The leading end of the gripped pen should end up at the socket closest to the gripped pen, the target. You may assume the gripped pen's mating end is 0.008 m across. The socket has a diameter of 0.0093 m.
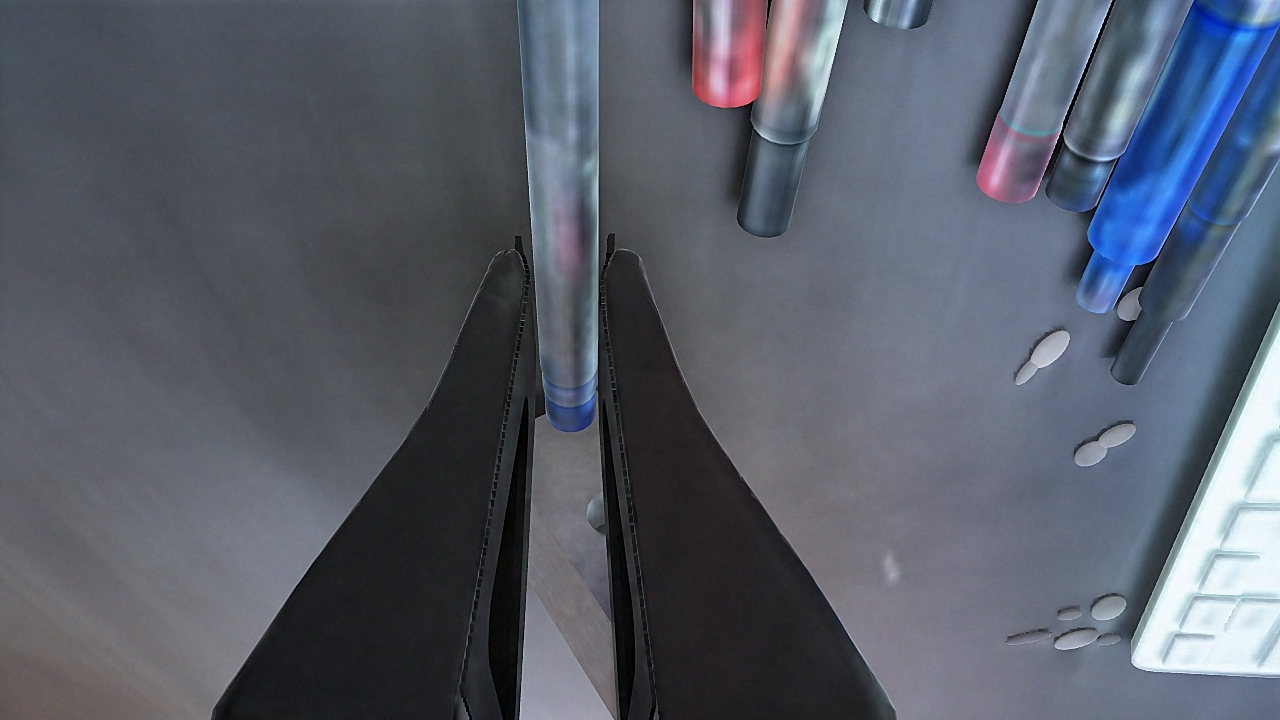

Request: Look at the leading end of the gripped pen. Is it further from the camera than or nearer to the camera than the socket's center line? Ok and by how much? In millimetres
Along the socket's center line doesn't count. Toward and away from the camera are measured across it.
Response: further, 4.0 mm

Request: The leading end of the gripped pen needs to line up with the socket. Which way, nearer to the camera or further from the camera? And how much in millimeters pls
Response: nearer, 4.0 mm
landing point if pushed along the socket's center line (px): (573, 492)

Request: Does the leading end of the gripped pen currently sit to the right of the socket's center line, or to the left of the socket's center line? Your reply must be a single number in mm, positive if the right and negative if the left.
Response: -7.0
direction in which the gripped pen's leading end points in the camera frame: [-0.03, 0.64, 0.77]
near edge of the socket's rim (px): (615, 537)
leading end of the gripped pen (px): (570, 414)
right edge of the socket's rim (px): (642, 512)
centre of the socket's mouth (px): (614, 512)
